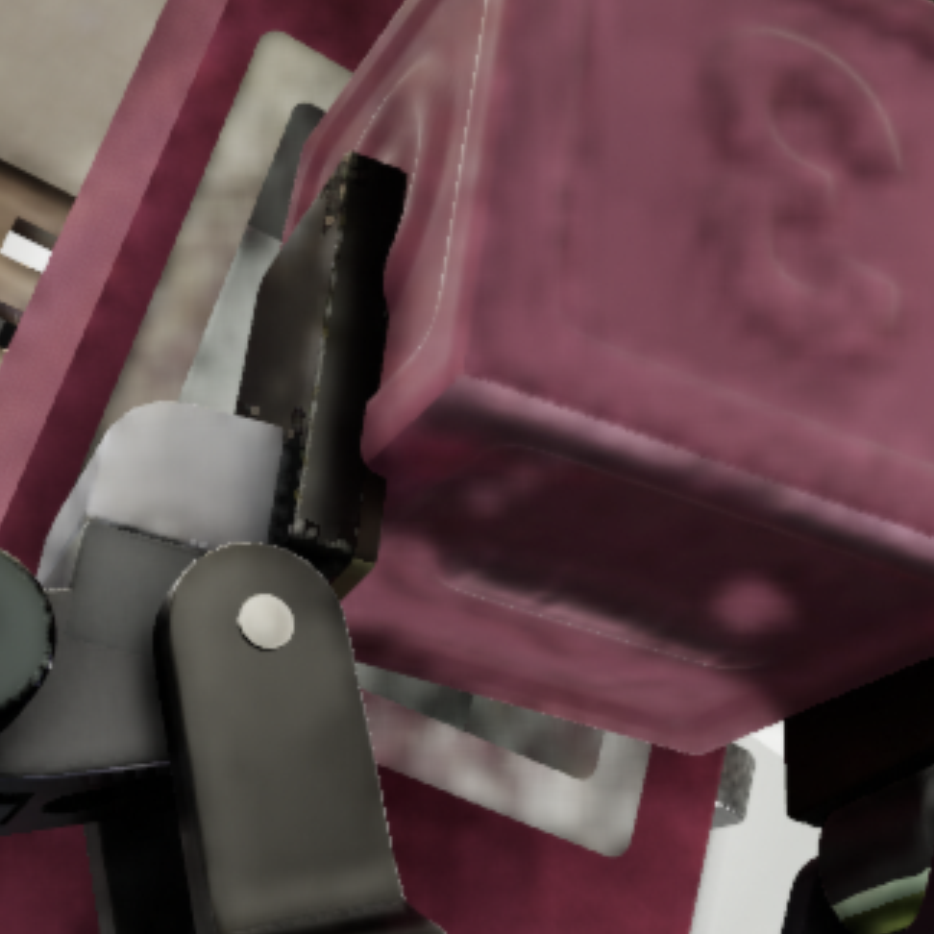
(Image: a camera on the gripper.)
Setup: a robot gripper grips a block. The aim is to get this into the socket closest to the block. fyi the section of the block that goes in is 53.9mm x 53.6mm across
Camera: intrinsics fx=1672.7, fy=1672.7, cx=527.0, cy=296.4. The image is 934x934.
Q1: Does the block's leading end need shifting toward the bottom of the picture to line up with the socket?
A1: no
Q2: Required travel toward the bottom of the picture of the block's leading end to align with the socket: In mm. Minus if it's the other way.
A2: -2.8
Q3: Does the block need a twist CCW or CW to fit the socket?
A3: It needs a 5° twist CW.
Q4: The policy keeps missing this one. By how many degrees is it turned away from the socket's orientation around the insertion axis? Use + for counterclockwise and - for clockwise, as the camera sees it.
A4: 5°
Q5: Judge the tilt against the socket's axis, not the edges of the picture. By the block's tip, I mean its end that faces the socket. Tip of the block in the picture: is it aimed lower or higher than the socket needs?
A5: lower
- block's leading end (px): [491, 444]
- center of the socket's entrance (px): [442, 435]
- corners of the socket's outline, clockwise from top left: [297, 95], [699, 325], [592, 785], [106, 580]
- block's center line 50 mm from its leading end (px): [773, 215]
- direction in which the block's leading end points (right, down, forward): [-0.47, 0.43, 0.77]
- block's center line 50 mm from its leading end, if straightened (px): [817, 307]
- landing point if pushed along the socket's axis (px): [457, 458]
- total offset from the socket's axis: 2.9 mm
